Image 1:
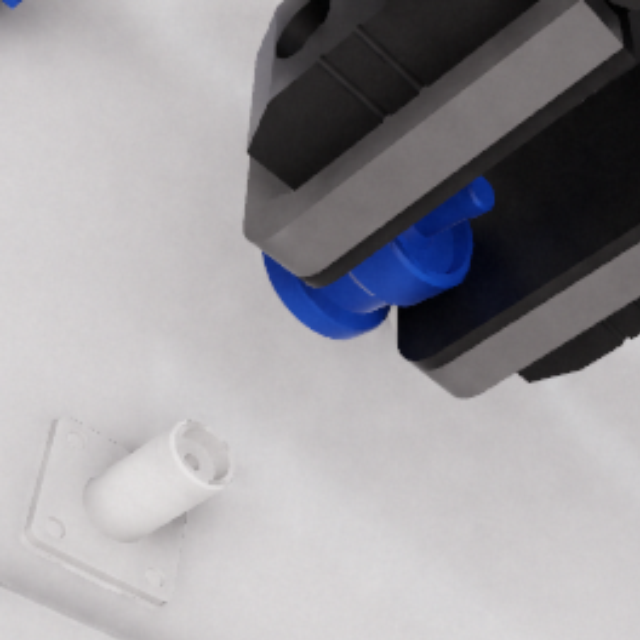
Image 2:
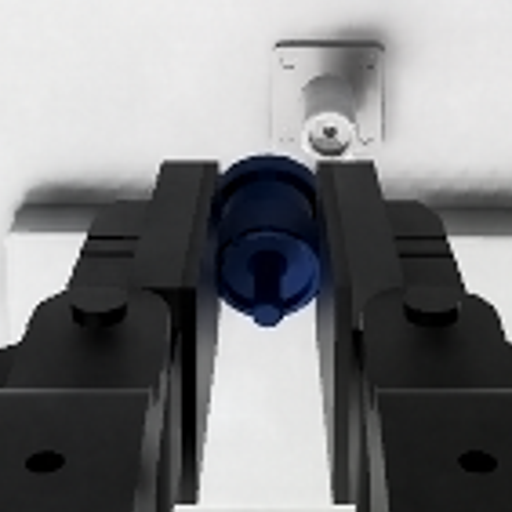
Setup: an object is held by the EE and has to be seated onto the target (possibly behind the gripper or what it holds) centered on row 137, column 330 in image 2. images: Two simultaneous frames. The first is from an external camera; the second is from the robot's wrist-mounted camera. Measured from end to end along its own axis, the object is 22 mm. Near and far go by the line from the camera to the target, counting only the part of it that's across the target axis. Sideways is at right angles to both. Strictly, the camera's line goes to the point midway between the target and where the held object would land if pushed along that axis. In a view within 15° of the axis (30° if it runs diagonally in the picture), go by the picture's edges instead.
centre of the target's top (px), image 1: (205, 453)
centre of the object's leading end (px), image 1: (318, 272)
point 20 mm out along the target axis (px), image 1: (335, 372)
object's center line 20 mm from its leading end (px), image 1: (469, 197)
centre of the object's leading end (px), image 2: (268, 199)
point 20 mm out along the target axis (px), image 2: (334, 199)
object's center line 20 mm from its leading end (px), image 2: (267, 306)
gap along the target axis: 26.7 mm
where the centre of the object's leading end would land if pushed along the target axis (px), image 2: (271, 117)
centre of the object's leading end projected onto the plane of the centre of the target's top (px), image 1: (140, 390)
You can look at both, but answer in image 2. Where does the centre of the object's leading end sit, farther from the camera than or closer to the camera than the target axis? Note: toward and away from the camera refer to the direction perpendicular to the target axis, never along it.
closer
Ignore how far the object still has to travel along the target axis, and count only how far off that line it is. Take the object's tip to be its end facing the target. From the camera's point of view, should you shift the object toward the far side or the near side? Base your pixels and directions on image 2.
The far side
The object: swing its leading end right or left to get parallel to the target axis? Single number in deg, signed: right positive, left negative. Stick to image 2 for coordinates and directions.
0.6
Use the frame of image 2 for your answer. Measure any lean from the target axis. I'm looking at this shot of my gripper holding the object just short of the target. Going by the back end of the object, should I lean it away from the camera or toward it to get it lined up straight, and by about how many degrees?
Toward the camera, 9.5°
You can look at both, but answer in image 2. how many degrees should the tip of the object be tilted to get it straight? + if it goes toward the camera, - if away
-9.5°
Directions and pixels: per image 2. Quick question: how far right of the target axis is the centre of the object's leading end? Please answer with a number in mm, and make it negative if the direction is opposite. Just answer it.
-8.6
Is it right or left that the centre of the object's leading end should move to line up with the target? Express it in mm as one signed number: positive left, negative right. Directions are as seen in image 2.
-8.6
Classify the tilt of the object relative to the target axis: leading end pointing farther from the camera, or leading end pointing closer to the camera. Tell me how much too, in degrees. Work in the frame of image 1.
farther, 7.6°
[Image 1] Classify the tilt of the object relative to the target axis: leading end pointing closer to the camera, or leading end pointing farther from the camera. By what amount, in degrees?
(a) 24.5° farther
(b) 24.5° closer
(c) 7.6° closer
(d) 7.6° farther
d
